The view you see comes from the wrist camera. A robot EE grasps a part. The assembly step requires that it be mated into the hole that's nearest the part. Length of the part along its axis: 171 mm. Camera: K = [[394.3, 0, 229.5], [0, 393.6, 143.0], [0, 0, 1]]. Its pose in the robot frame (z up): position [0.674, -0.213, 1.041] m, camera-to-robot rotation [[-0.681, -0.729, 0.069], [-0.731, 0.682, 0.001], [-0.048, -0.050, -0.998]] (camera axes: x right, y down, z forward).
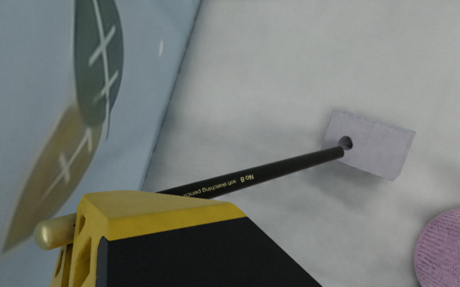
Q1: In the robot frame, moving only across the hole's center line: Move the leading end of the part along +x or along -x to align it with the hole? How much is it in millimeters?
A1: +x, 4 mm
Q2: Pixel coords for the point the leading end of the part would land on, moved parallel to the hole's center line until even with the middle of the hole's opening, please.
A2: [350, 148]
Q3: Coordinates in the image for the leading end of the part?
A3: [338, 152]
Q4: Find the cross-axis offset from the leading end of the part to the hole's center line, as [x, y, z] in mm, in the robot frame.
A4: [4.4, -0.3, -1.1]
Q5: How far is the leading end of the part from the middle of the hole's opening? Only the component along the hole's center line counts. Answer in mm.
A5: Can't tell exactly from nearly end-on: roughly 18 to 46 mm. A look from the side would settle it.
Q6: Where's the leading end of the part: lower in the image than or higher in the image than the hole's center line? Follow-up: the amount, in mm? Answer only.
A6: Lower, 3 mm
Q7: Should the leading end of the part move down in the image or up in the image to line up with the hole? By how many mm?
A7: Up, 3 mm
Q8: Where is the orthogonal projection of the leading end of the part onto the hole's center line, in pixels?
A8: [333, 146]
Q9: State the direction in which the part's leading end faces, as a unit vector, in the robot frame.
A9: [-0.30, -0.54, -0.79]
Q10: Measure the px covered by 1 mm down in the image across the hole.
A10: 1.6
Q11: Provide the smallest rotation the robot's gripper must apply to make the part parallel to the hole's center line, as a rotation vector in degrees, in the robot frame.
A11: [9, -5, 0]
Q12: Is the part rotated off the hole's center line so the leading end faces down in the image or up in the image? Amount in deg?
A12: Up, 3.3 degrees
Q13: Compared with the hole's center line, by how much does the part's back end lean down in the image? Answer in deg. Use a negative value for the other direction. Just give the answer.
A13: 3.3
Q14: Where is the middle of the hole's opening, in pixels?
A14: [345, 143]
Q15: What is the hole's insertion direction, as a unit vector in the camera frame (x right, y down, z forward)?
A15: [0.50, -0.05, 0.87]
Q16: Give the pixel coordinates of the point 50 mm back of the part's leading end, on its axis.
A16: [293, 164]
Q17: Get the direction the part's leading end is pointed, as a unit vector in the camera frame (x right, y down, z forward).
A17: [0.64, -0.11, 0.76]
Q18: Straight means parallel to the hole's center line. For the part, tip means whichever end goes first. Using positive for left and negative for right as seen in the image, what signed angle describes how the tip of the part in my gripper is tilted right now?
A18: -9.7°
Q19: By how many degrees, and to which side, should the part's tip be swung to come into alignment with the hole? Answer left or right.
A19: 9.7 degrees, left
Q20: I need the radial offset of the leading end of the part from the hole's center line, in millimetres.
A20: 5 mm
